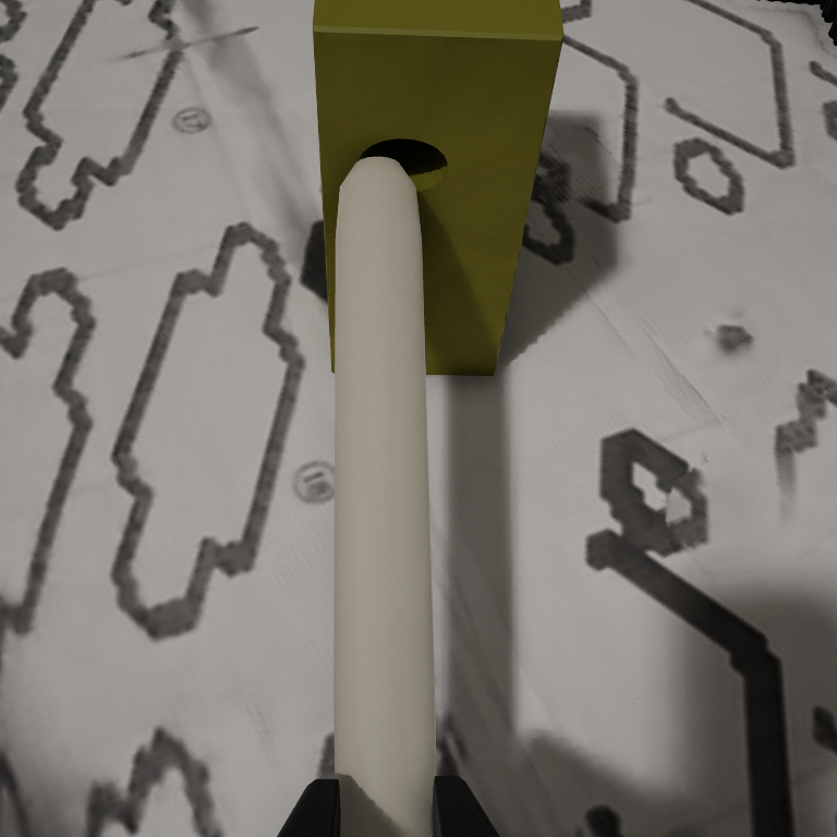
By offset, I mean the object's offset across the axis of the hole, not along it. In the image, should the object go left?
No

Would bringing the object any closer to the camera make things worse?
Yes

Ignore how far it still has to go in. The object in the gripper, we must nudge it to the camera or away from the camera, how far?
Away from the camera, 1.7 mm.

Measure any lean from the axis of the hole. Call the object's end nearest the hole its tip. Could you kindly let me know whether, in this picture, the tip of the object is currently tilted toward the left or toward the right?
The tip is tilted toward the left.

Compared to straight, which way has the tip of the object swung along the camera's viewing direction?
Toward the camera

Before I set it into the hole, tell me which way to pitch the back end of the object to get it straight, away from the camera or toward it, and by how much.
Toward the camera by 9°

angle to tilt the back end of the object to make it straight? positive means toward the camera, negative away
+9°
